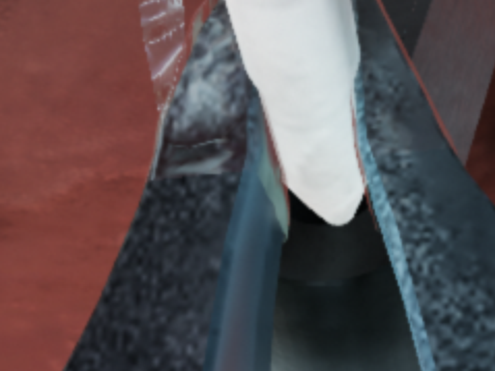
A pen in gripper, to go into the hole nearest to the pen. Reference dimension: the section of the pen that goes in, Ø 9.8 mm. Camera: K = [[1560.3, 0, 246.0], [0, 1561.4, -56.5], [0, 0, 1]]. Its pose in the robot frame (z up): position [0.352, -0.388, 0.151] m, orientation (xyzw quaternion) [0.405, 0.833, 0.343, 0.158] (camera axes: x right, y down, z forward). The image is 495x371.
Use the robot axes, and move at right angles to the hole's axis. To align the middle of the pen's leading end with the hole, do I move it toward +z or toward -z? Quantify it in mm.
-z, 6.4 mm
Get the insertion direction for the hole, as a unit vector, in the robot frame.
[0.67, 0.74, 0.00]
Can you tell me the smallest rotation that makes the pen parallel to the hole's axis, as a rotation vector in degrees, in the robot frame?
[6, -6, 0]
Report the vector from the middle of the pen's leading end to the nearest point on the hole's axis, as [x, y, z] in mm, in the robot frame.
[0.9, -0.8, -6.4]
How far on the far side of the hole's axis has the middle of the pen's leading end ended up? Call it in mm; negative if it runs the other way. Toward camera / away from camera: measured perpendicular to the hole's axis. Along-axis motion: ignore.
-6.5
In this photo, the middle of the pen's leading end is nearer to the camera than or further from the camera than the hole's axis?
Nearer
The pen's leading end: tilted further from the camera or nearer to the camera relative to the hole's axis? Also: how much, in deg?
Further, 8.6°
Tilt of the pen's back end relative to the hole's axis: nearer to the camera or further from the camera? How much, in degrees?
Nearer, 8.6°
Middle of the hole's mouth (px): (325, 173)
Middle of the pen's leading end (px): (338, 209)
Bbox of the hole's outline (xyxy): [264, 124, 386, 224]
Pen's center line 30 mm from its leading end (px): (299, 45)
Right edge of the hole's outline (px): (385, 160)
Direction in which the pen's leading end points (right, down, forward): [0.15, 0.59, 0.79]
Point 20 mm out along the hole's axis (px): (297, 46)
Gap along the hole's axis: 2.4 mm
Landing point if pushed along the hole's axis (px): (341, 223)
